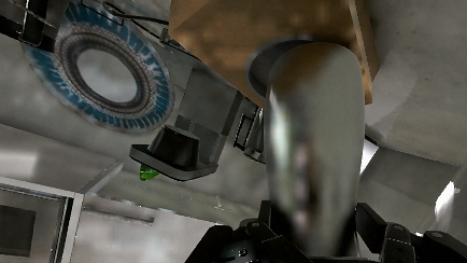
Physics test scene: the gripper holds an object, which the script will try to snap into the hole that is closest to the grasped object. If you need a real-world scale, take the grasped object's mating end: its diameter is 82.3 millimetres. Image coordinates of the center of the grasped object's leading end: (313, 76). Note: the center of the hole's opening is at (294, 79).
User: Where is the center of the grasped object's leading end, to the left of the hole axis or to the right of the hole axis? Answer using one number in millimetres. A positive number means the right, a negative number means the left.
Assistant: 17.3
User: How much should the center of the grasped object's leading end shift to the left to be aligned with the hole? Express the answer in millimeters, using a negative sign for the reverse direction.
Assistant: 17.3
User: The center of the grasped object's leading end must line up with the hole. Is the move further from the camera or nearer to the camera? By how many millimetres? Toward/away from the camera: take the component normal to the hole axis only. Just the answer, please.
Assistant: 7.5 mm further
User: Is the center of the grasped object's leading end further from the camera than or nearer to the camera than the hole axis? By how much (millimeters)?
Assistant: 7.5 mm nearer
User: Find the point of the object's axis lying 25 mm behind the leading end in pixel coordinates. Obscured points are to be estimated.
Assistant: (312, 103)
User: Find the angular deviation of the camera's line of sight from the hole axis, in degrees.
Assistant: 54
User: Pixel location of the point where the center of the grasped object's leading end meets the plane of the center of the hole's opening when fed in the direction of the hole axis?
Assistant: (313, 72)
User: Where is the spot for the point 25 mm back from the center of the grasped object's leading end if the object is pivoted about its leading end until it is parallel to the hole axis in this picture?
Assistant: (313, 102)
